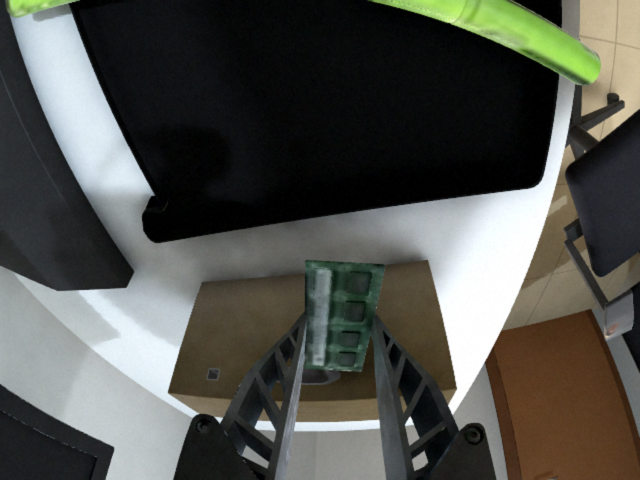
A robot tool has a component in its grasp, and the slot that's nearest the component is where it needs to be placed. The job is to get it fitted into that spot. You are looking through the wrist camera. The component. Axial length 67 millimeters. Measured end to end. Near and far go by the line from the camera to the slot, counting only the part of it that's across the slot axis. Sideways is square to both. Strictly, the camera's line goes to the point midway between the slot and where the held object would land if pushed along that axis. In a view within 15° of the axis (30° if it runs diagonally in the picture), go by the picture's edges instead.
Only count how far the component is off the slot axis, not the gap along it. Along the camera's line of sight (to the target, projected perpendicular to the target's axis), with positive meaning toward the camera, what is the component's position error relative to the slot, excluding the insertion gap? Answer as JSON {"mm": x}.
{"mm": 11.7}
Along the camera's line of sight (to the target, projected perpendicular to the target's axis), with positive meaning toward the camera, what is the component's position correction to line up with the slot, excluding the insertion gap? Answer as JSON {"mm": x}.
{"mm": -11.7}
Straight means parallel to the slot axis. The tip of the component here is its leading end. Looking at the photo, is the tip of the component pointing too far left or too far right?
It's pointing too far left.
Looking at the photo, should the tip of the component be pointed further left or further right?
It should be pointed further right.
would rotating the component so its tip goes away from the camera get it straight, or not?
yes
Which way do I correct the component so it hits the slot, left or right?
left
